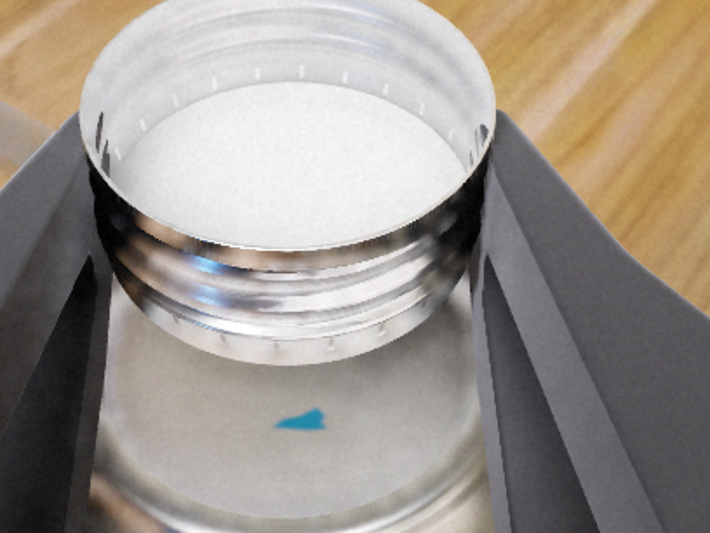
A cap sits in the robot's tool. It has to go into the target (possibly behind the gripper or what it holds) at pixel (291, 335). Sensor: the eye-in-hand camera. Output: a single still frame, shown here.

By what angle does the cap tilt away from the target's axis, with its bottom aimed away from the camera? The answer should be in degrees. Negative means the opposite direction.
0

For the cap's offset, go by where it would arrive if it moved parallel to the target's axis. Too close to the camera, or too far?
Too close.

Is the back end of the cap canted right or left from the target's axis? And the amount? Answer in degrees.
Right, 1°

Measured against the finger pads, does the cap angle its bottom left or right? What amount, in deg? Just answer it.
0°
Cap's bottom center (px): (290, 220)
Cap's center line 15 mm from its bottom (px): (288, 110)
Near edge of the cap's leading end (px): (299, 371)
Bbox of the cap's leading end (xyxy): [106, 97, 474, 372]
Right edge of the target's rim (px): (488, 323)
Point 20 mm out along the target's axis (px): (284, 213)
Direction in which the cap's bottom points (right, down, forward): [0.00, 0.78, 0.63]
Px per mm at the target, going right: 8.9
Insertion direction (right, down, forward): [0.02, 0.77, 0.63]
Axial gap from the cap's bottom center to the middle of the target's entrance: 22 mm
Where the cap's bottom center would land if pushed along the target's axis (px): (297, 355)
